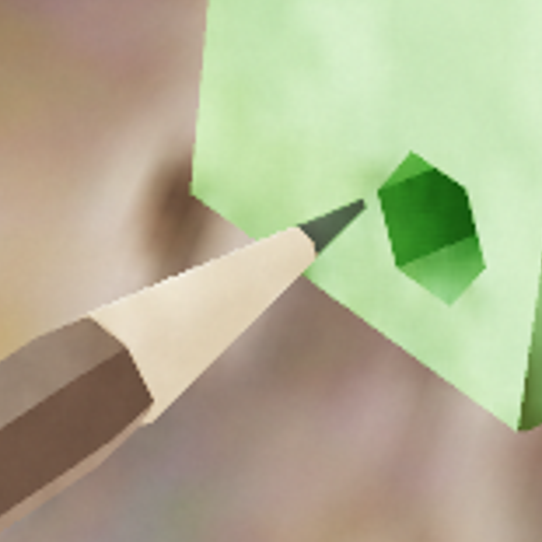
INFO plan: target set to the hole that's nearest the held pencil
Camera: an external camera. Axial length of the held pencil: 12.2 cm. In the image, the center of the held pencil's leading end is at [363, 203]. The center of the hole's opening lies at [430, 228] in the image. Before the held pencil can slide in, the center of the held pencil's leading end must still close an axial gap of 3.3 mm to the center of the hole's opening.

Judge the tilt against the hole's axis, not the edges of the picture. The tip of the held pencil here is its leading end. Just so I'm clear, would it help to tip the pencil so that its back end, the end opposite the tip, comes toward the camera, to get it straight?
Yes

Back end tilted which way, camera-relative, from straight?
Away from the camera.

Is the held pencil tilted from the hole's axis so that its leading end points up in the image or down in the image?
up

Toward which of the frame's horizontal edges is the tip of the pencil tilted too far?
Toward the top edge

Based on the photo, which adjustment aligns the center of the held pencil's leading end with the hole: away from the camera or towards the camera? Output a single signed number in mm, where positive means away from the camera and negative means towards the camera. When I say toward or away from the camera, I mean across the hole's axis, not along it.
0
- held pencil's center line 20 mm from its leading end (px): [50, 413]
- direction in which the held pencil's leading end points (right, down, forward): [0.75, -0.47, 0.46]
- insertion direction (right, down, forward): [0.74, -0.26, 0.62]
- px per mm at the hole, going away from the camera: 12.0
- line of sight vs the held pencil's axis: 64.6°
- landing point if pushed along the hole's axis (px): [411, 183]
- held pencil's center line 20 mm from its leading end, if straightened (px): [49, 333]
